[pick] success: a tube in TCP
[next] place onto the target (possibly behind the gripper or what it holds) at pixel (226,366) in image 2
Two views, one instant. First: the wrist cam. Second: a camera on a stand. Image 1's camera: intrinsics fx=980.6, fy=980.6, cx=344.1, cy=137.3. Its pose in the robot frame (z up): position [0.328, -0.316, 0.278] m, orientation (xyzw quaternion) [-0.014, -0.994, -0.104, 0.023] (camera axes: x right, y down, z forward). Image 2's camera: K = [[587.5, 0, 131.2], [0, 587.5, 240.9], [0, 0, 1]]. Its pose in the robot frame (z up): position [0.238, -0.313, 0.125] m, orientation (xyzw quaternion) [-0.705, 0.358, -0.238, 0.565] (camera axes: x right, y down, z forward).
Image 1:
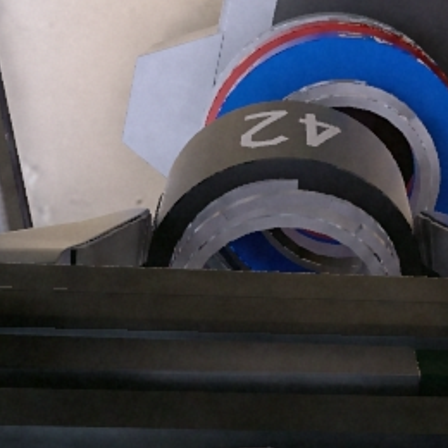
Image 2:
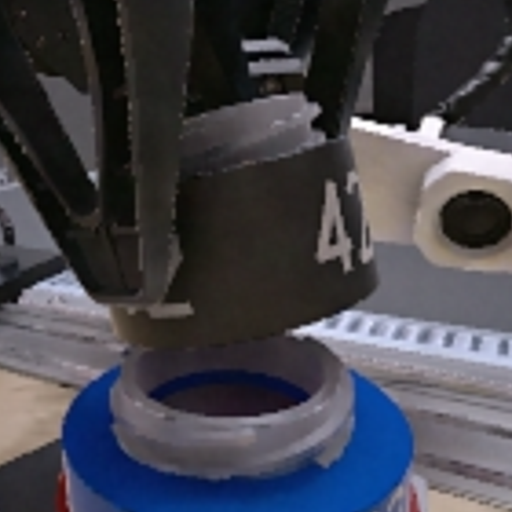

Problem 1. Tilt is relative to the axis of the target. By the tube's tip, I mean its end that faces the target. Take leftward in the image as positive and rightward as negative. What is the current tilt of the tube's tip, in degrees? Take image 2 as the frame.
-11°
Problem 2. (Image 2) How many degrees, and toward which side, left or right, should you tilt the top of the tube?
11 degrees, right
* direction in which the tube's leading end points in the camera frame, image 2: [0.24, 0.97, 0.10]
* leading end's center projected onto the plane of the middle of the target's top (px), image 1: (285, 202)
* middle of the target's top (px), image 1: (342, 183)
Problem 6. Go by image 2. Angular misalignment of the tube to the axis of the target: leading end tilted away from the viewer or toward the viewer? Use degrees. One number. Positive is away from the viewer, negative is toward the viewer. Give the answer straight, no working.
-7
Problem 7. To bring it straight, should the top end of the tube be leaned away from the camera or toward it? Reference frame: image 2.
Lean it 7 degrees toward the camera.
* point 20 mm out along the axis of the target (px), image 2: (222, 257)
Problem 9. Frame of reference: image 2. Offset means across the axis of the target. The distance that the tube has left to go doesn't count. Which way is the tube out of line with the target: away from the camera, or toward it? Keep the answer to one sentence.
It is out of line away from the camera.
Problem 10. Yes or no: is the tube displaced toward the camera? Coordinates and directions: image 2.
No
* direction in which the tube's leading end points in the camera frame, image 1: [-0.05, -0.42, 0.91]
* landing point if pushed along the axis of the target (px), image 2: (241, 337)
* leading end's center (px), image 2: (240, 302)
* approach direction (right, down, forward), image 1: [-0.05, -0.21, 0.98]
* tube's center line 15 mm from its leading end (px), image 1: (285, 249)
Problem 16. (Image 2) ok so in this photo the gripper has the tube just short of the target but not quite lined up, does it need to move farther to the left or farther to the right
farther to the left
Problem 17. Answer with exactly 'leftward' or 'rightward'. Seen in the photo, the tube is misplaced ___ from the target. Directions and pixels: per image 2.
rightward
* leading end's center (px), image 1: (285, 211)
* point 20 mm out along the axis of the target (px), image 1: (347, 209)
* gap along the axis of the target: 7.2 mm
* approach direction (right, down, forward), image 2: [0.07, 0.97, 0.25]
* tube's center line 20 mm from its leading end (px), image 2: (217, 201)
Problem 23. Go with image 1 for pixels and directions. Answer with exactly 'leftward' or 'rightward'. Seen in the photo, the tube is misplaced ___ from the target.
leftward
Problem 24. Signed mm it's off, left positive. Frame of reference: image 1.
12.3 mm
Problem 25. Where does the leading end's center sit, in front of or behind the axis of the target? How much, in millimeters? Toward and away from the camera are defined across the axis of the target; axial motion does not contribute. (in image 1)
3.2 mm behind
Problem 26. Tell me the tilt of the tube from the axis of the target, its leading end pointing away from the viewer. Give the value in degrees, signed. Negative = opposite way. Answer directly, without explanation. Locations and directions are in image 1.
-13
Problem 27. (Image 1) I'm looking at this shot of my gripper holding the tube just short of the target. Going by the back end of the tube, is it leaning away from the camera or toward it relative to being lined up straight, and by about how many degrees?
Away from the camera, 13°
